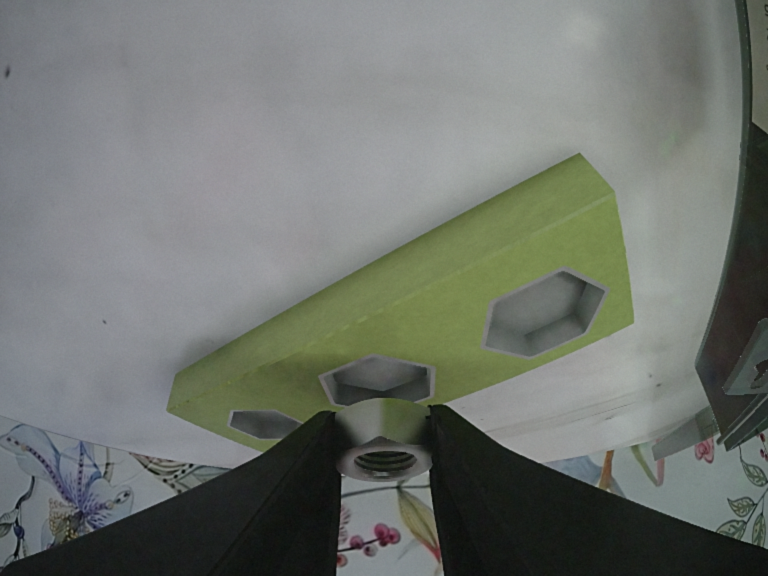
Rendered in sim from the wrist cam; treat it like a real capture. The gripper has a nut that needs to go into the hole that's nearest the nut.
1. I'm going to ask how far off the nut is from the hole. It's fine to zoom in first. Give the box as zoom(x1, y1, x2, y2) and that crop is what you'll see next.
zoom(270, 310, 490, 530)
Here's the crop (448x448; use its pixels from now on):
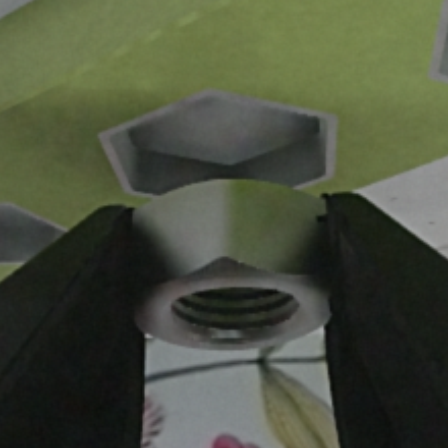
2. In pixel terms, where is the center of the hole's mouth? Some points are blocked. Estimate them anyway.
(223, 158)
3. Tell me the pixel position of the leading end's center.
(230, 228)
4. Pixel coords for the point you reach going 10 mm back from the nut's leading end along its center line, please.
(233, 302)
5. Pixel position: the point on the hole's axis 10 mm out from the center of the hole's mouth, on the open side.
(227, 227)
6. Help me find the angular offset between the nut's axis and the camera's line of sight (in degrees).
61
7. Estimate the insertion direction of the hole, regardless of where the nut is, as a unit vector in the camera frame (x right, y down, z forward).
[-0.06, -0.73, 0.68]
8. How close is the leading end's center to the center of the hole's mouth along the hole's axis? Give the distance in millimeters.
11.4 mm
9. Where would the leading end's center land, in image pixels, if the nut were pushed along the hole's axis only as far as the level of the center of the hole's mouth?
(225, 147)
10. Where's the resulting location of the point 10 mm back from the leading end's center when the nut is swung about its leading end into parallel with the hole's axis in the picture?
(234, 305)
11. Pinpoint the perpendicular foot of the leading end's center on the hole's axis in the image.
(227, 237)
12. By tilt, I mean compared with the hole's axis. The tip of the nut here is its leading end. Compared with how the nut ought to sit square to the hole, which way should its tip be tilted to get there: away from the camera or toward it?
Toward it
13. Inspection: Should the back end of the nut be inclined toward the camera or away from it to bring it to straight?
The back end should be inclined 7° away from the camera.
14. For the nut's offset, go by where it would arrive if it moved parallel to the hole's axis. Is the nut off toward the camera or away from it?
toward
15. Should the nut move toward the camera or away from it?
away
